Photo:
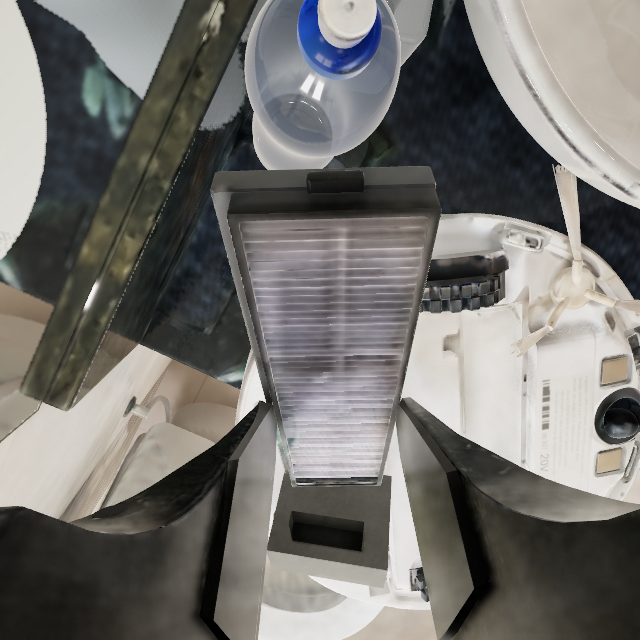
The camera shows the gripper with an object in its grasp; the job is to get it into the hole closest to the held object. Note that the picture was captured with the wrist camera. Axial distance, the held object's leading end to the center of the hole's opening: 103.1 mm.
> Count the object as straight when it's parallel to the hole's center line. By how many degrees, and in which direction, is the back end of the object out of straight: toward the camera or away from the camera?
5°, toward the camera
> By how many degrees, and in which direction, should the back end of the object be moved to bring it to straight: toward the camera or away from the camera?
5°, away from the camera
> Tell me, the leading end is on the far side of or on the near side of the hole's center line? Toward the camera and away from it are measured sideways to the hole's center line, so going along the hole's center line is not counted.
near side
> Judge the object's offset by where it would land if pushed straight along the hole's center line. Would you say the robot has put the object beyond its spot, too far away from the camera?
No
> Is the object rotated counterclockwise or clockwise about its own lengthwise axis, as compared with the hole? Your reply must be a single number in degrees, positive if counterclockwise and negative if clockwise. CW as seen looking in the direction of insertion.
9
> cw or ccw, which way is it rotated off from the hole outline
ccw
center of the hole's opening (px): [325, 530]
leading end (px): [331, 473]
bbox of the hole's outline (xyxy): [289, 511, 363, 551]
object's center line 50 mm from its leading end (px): [330, 423]
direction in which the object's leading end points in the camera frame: [0.03, 0.65, 0.76]
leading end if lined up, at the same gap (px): [319, 451]
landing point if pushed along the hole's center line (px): [334, 548]
